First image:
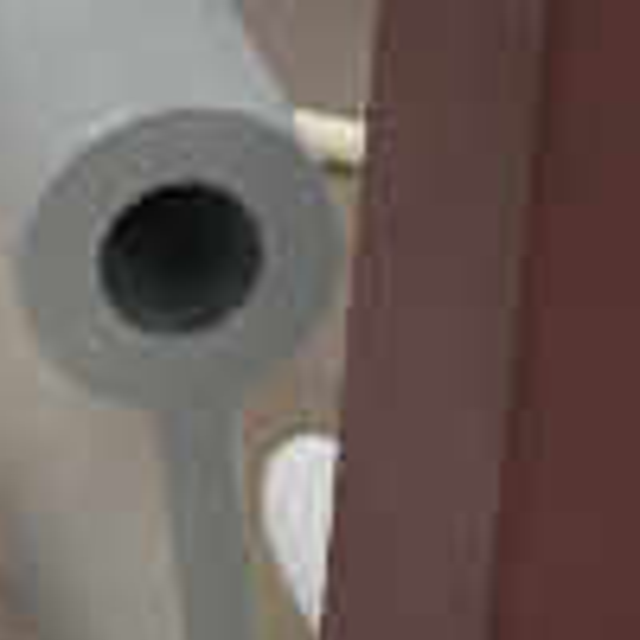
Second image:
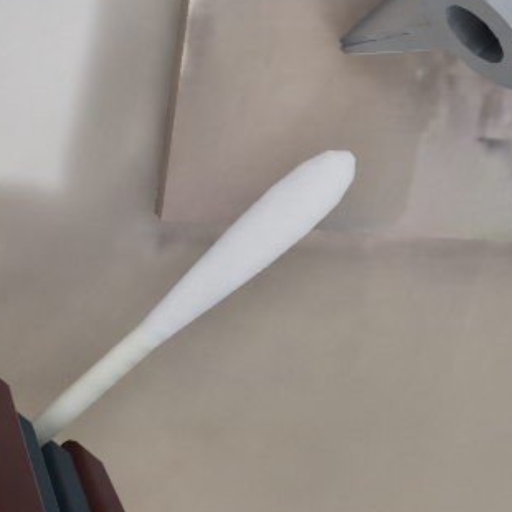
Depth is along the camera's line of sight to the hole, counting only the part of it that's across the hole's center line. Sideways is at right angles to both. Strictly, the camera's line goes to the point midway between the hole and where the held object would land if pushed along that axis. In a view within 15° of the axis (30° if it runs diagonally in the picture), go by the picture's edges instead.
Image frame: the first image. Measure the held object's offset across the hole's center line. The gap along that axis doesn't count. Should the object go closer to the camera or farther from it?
Closer
